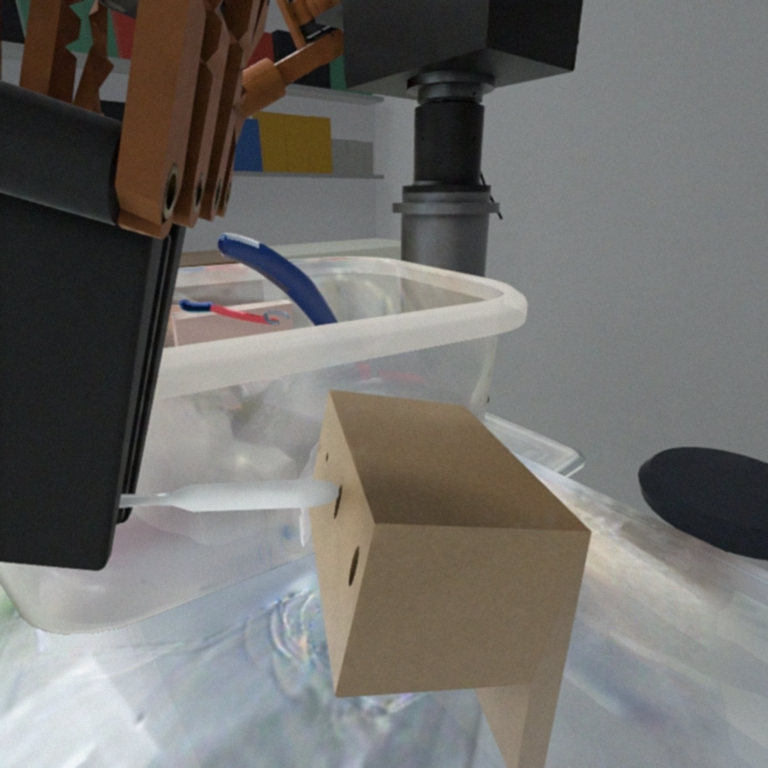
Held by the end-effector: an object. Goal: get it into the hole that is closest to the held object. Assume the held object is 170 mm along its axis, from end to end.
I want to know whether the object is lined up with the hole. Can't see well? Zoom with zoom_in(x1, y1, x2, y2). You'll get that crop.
zoom_in(210, 420, 380, 590)
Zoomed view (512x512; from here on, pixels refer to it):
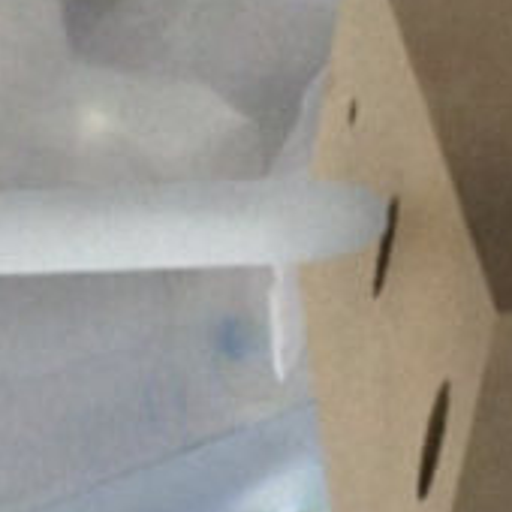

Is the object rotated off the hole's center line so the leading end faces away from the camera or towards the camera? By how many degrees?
towards, 5°

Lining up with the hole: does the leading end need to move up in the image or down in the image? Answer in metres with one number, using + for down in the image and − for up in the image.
0.0022

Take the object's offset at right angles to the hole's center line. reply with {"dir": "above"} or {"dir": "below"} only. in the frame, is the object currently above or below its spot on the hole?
{"dir": "above"}

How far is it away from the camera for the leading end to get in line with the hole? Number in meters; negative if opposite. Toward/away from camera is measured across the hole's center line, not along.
0.0020

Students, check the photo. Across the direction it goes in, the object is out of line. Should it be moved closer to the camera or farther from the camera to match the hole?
Farther

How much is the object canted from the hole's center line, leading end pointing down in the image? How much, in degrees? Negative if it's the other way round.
-5
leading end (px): x=387, y=217
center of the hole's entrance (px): x=385, y=246
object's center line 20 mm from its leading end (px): x=109, y=228

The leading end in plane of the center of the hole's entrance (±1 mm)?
yes
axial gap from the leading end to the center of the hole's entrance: 0.0005 m
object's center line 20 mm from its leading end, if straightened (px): x=110, y=201
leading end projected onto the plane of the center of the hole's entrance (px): x=393, y=217
